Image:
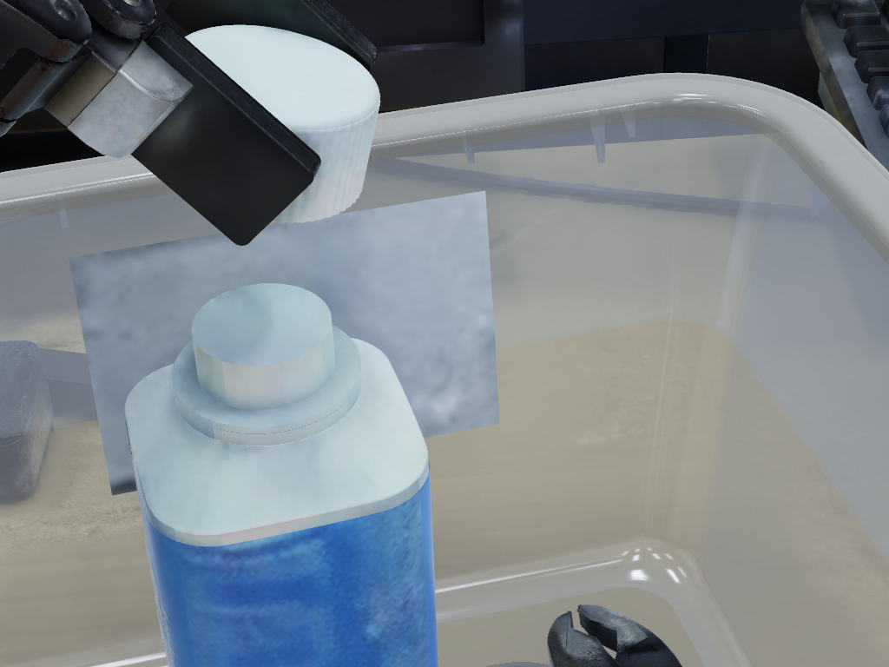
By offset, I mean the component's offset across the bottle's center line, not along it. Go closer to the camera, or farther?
Closer.
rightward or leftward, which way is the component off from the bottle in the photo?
rightward
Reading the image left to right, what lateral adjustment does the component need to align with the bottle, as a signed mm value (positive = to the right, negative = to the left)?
-2.6 mm
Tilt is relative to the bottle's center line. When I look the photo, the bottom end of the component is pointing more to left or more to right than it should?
left
